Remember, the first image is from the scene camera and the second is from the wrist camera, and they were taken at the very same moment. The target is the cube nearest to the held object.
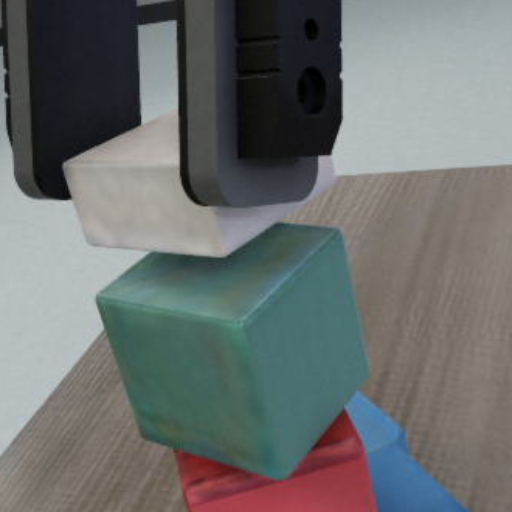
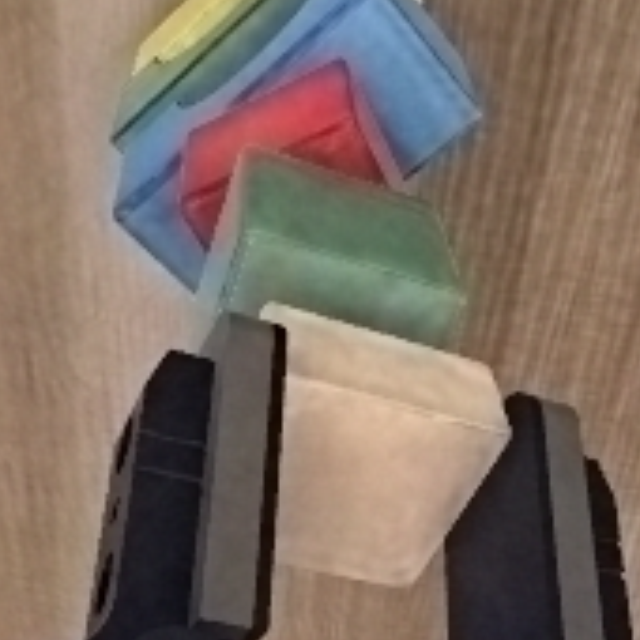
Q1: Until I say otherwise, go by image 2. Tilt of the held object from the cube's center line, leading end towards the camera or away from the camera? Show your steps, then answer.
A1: If it were straight, the held object would be seen about 35° from end-on
It's seen about 40° from end-on
Its back end leans 40 - 35 = 5° away from the camera, so its leading end points towards the camera
Answer: towards

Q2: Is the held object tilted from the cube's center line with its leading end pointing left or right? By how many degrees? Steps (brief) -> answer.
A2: Leading end at [335, 416]
10 mm back along its center line: [344, 467]
If it were straight, that would be at [340, 463]
The difference has a component of 3.2 px right
At about 8.09 px/mm, that's 3.2 / 8.09 = 0.4 mm
Its back end leans asin(0.4 / 10) = 2° that way, so its leading end points left
Answer: left, 2 degrees

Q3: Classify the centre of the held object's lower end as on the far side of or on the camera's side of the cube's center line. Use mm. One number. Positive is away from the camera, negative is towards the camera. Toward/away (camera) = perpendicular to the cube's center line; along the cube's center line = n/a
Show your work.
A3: Image 2: leading end at [335, 416], cube at [322, 360]
Image 1: leading end at [211, 216], cube at [217, 259]
Let g be the gap along the axis, d the offset away from image 2's camera, and s the offset to the right in image 2
s ≈ 0.9 mm
In image 2 it looks 7.4 mm out along the axis: 0.54 g + 0.84 d = 7.4
In image 1 it looks 7.0 mm out along the axis: 0.9 g + 0.42 d + 0.14 s = 7.0
Solving: g = 5.0 mm, d = 5.6 mm
Answer: +5.6

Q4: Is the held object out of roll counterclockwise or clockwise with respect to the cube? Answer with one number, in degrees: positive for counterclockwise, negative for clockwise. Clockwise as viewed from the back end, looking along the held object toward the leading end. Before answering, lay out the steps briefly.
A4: Across its leading end, its midline runs from [222, 387] to [440, 443]
Matched to the cube, that would run from [220, 392] to [443, 438]
So it's rolled about 3° clockwise
Answer: -3
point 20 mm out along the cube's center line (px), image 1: [187, 142]
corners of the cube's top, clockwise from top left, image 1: [86, 294], [197, 210], [346, 224], [243, 323]
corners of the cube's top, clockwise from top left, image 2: [242, 227], [473, 295], [390, 471], [180, 421]
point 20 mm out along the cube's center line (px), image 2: [332, 452]
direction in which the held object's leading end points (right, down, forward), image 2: [-0.12, -0.68, 0.72]
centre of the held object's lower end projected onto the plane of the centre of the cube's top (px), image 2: [333, 394]
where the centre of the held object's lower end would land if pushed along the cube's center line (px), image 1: [218, 243]

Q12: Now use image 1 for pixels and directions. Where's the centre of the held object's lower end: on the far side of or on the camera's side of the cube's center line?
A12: far side

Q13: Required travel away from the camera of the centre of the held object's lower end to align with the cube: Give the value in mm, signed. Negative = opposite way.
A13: -5.6
